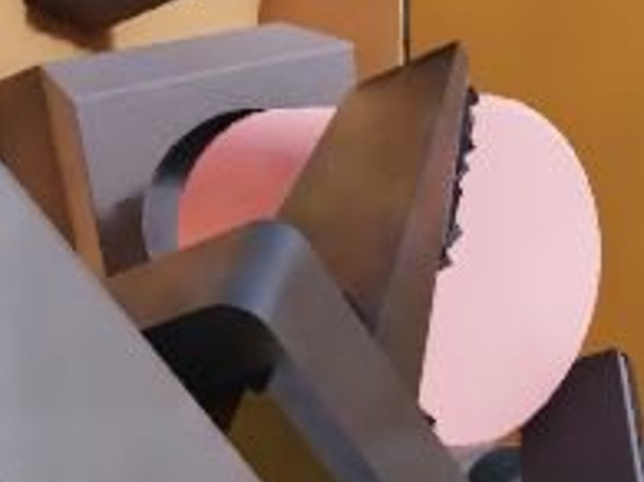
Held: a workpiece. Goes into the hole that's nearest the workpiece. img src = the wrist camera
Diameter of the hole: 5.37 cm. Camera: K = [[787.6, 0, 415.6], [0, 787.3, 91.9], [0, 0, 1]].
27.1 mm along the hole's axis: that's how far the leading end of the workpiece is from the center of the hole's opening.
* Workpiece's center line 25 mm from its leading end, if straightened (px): (332, 255)
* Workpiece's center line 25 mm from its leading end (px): (338, 232)
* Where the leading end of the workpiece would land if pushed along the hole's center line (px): (244, 185)
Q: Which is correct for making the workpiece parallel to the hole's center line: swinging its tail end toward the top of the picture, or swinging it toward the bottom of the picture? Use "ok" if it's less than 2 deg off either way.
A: Down
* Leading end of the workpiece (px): (285, 217)
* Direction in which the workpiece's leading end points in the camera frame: [-0.59, 0.01, 0.81]
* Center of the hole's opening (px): (245, 207)
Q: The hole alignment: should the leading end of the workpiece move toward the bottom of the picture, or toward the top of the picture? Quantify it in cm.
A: 0.6 cm down
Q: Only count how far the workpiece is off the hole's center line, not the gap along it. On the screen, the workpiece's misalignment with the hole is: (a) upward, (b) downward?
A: (a) upward
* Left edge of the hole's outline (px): (142, 227)
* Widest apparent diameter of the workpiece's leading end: 224 px
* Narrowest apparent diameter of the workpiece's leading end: 195 px
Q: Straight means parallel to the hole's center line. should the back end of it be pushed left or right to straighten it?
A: left
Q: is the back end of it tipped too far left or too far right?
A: right
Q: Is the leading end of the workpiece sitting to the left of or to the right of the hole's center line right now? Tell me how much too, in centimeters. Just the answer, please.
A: 0.0 cm
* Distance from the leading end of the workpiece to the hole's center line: 0.6 cm
